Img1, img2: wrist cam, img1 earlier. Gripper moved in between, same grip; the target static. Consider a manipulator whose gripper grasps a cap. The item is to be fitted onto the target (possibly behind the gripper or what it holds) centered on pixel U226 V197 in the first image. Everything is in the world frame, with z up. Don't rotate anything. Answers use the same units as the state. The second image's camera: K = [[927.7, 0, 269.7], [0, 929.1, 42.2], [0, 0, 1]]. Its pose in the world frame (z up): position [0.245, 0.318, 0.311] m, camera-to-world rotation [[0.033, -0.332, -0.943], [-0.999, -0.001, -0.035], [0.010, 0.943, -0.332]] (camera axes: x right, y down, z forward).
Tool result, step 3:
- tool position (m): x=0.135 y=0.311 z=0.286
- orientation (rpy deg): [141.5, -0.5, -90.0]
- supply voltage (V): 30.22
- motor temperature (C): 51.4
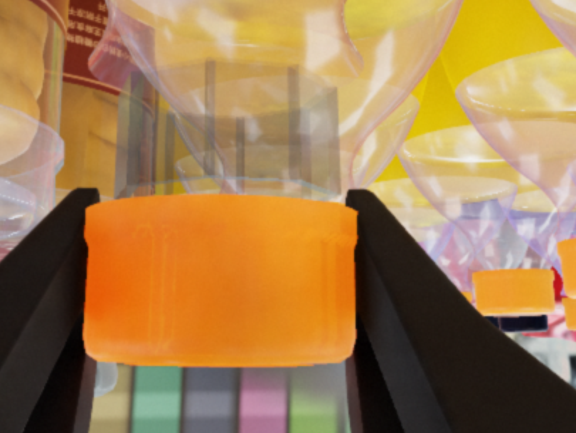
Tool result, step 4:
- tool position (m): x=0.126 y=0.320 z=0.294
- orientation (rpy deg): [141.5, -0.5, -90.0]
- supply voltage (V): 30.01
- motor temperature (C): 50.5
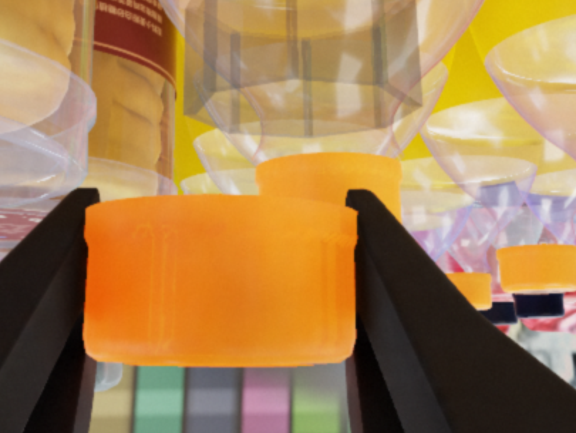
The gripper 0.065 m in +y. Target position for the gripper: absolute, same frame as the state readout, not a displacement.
x=0.126 y=0.385 z=0.294
